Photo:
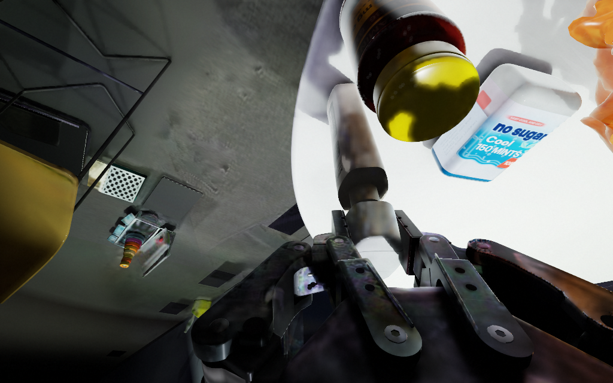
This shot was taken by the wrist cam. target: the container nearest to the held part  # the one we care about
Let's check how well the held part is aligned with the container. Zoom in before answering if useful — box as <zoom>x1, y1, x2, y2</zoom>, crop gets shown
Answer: <zoom>330, 170, 450, 290</zoom>
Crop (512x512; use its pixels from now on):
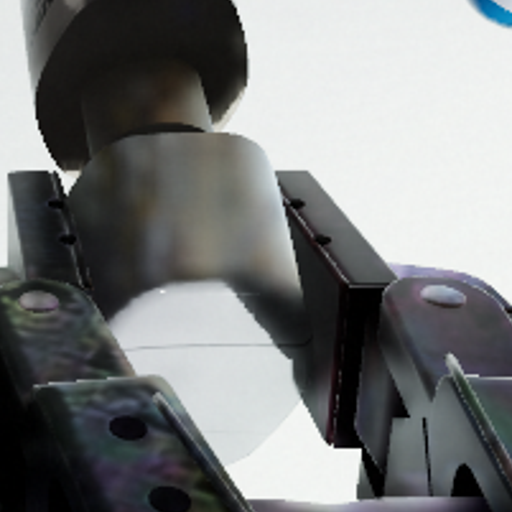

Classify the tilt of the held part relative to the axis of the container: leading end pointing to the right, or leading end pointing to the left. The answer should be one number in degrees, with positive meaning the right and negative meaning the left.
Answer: 1

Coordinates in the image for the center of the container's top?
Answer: (157, 161)

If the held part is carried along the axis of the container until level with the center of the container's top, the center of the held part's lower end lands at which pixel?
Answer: (148, 171)

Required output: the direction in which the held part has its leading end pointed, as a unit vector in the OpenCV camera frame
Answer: [0.00, -0.71, 0.70]

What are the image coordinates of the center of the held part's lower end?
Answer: (163, 242)

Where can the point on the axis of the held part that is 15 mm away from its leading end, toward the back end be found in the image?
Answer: (181, 335)

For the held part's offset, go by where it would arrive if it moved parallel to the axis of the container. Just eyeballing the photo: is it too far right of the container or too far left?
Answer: It's too far left.

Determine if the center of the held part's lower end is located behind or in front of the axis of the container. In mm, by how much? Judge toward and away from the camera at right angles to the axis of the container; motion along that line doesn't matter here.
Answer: 2 mm behind

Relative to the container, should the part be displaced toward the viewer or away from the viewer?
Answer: Toward the viewer

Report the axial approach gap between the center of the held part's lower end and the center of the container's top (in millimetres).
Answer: 12

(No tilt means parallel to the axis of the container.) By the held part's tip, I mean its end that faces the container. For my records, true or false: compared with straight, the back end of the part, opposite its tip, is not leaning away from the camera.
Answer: True

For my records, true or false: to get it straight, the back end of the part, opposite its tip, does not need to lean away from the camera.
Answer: False
